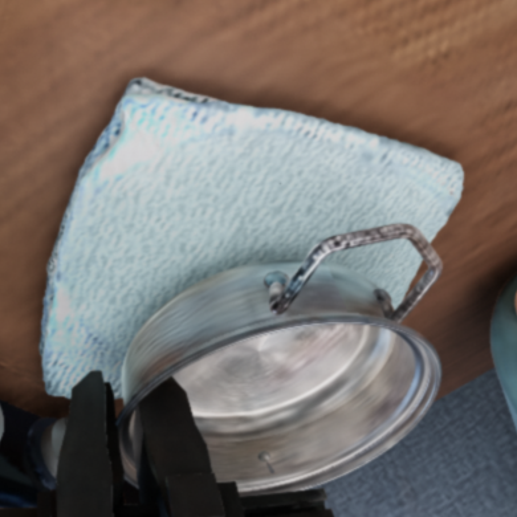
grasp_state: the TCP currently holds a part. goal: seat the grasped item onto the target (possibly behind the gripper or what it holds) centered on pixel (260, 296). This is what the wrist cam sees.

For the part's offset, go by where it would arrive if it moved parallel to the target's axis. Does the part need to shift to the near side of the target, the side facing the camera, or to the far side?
near
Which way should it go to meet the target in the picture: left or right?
Right
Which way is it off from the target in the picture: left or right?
Left
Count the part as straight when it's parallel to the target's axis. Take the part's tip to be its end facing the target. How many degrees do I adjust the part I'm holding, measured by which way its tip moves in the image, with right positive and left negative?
-3°
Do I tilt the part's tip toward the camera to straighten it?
Yes.
